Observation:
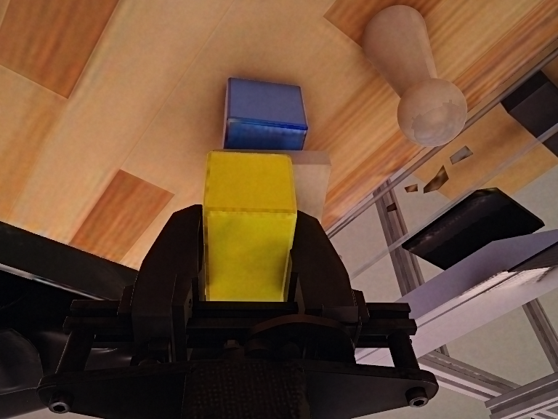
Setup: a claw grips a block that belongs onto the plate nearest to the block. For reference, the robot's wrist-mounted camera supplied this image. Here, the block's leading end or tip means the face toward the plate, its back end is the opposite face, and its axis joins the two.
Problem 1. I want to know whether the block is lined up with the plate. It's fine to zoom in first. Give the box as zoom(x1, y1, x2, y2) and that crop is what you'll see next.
zoom(110, 30, 440, 360)
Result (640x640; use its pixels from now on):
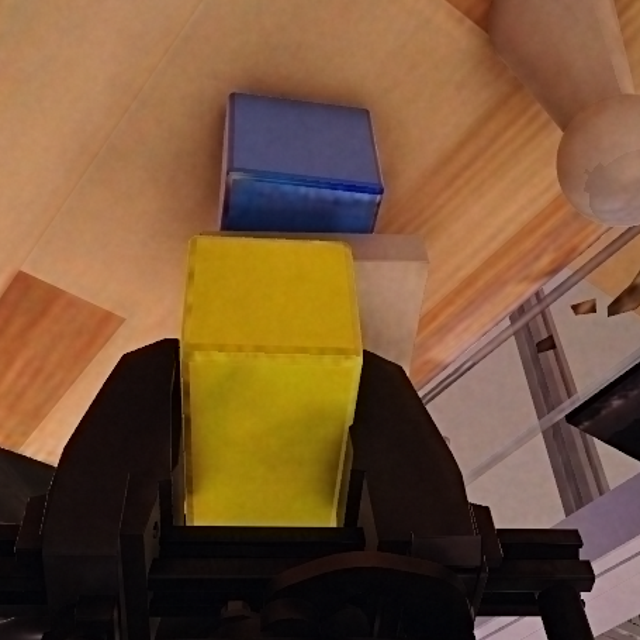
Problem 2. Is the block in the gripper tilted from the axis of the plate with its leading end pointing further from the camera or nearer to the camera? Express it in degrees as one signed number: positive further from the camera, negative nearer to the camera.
1
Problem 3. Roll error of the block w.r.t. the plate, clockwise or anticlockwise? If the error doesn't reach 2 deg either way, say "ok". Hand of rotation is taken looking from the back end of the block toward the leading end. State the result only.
ok
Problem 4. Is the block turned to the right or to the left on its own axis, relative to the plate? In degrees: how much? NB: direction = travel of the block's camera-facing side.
right, 1 deg
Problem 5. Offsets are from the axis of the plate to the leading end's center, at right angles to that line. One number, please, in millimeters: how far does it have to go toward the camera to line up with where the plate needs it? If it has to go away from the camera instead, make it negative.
-2 mm
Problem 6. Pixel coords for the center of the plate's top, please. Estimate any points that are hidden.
(309, 347)
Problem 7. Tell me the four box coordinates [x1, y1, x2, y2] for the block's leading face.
[189, 231, 352, 456]
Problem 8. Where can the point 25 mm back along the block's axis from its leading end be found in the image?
(264, 459)
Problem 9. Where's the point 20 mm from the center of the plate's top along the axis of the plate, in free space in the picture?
(313, 424)
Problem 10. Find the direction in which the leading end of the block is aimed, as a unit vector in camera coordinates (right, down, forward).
[-0.05, -0.70, 0.71]
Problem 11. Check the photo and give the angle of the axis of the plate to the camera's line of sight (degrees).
46 deg
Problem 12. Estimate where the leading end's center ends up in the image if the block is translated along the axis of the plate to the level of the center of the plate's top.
(264, 341)
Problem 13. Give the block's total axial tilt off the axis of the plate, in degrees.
1 deg
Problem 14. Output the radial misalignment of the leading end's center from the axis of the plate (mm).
9 mm
